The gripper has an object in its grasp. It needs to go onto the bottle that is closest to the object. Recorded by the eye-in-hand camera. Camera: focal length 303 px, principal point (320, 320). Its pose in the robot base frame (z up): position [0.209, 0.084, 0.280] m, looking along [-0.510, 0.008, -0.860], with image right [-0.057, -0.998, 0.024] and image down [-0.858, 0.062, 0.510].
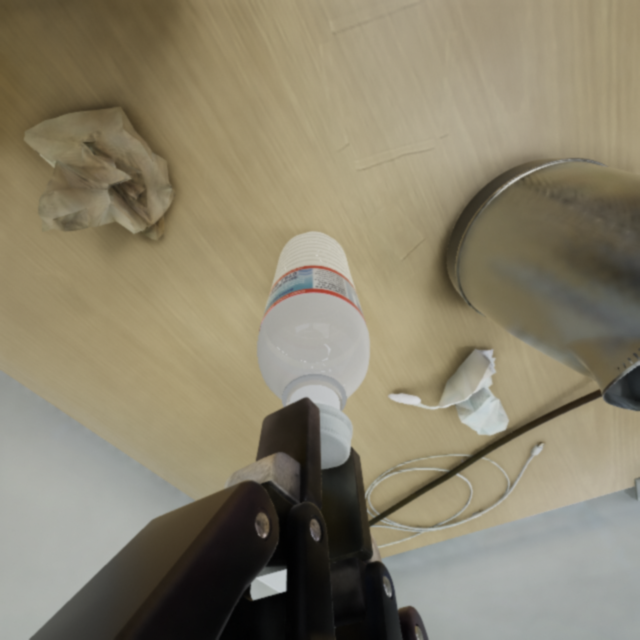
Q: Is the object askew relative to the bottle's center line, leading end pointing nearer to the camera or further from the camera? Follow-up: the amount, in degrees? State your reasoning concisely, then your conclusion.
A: If it were straight, the object would be seen about 50° from end-on
It's seen about 55° from end-on
Its tail end leans 55 - 50 = 5° further from the camera, so its leading end points nearer to the camera
Answer: nearer, 5°
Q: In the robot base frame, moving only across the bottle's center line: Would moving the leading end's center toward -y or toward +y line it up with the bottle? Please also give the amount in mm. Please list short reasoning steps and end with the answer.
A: Move to the right ≈ -1.5 mm, along [-0.05, -1.00, 0.00]
Move further from the camera ≈ 0.0 mm, along [-1.00, 0.05, 0.00]
y: -1.5 × -1.0 + 0.0 × 0.05 = 1.5 mm
Answer: +y, 1.5 mm
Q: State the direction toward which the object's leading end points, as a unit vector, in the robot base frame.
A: [0.07, -0.16, -0.99]
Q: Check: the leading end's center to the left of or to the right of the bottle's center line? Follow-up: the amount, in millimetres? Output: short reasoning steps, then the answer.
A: Leading end at (318, 425), bottle at (314, 419)
Gap along the axis ≈ 3.2 mm
Pushed straight on, it lands at (318, 419)
Its miss has a component of 3.6 px to the right
Scale that way ≈ 2.38 px/mm
Offset = 3.6 / 2.38 = 1.5 mm
Answer: right, 1.5 mm
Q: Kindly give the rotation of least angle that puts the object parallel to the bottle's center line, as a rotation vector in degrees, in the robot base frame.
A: [9, 4, 0]
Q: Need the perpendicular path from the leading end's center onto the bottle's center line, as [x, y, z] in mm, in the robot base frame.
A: [0.1, 1.5, 0.0]
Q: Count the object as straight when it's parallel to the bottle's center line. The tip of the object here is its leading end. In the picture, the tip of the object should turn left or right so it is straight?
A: left
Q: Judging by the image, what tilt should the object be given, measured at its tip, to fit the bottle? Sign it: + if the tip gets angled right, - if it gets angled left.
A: -9°
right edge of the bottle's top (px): (341, 418)
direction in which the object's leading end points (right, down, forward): [0.13, -0.57, 0.81]
